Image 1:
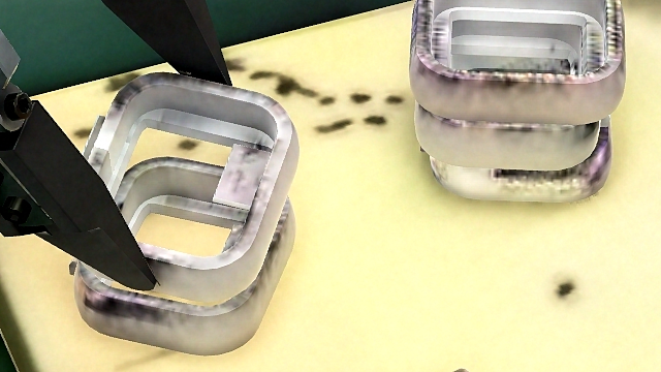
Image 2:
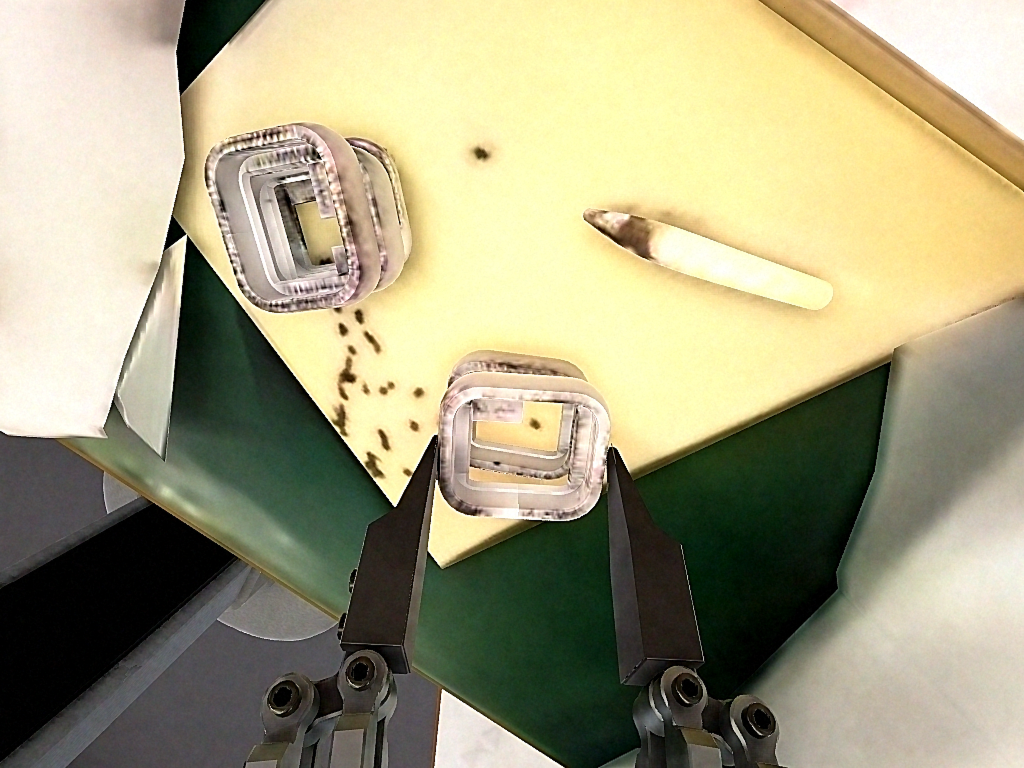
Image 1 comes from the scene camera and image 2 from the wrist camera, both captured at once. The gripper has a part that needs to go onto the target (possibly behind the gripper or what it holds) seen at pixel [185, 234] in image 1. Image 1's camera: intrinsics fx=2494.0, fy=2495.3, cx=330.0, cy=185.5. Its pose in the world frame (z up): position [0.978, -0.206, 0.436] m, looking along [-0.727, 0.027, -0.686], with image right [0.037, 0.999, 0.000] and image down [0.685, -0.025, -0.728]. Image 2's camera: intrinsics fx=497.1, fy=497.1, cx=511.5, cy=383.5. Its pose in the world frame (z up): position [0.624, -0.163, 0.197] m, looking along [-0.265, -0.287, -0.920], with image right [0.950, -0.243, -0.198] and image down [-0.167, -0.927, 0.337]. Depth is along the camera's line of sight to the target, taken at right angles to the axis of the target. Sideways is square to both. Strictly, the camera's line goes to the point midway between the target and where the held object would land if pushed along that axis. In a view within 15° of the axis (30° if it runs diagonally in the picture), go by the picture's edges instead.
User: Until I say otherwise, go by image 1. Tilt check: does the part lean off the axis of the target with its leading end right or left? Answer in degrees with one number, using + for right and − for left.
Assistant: 2
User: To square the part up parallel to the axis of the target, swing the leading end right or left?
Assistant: left
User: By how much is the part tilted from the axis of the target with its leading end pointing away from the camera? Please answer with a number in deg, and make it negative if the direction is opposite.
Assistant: 13
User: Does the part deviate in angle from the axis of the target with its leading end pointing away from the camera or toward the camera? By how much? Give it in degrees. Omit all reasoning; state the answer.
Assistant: 13° away
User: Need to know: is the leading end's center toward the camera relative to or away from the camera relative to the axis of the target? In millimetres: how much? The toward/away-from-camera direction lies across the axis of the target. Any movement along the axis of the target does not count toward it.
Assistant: 6.9 mm toward
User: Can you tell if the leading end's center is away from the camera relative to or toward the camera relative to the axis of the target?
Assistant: toward
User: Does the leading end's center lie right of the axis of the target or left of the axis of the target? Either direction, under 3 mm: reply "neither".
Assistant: neither
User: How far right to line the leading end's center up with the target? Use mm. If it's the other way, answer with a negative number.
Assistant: -0.6
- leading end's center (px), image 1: [185, 198]
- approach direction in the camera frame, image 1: [0.00, 0.73, 0.69]
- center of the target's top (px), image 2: [512, 422]
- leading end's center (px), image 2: [521, 440]
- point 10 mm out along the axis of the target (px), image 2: [506, 435]
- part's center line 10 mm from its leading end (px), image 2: [523, 454]
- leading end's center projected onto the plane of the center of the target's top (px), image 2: [531, 417]
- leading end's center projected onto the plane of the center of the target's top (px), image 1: [189, 255]
